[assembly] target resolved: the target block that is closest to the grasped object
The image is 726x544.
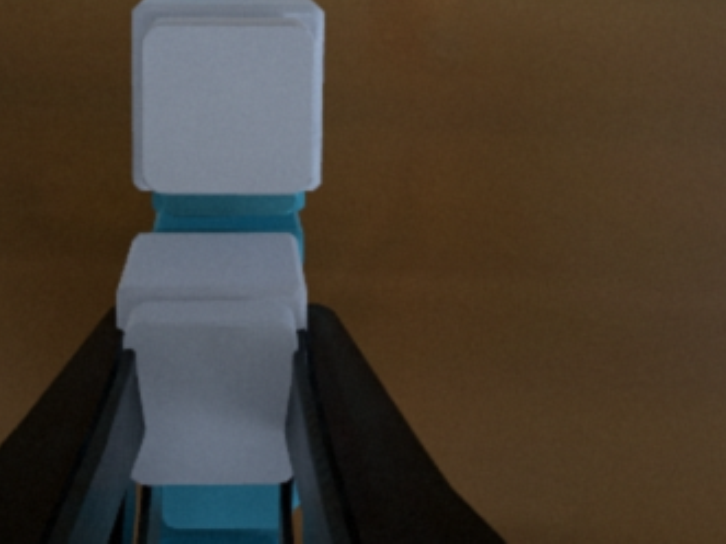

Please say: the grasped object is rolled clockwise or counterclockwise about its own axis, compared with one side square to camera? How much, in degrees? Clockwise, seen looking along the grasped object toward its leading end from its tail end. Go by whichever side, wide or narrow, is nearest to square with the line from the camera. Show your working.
Across its leading end, its midline runs from (135, 310) to (296, 309)
Square to the camera, that would run from (135, 305) to (295, 313)
So it's rolled about 3° counterclockwise
=> 3 degrees counterclockwise

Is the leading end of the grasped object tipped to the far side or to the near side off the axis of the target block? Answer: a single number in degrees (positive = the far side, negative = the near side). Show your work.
Leading end at (215, 309)
20 mm back along its center line: (210, 401)
If it were straight, that would be at (212, 401)
The difference has a component of 0.3 px to the far side
At about 9.38 px/mm, that's 0.3 / 9.38 = 0.0 mm
Its tail end leans asin(0.0 / 20) = 0° that way
=> 0

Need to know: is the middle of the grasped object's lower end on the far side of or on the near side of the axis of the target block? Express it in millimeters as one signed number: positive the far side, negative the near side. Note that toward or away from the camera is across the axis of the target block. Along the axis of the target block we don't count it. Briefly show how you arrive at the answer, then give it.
Leading end at (215, 309), target block at (227, 395)
Gap along the axis ≈ 1.8 mm
Pushed straight on, it lands at (215, 303)
Its miss has a component of 92.0 px to the near side
Scale that way ≈ 7.46 px/mm
Offset = 92.0 / 7.46 = 12.3 mm
=> -12.3
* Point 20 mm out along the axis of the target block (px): (226, 503)
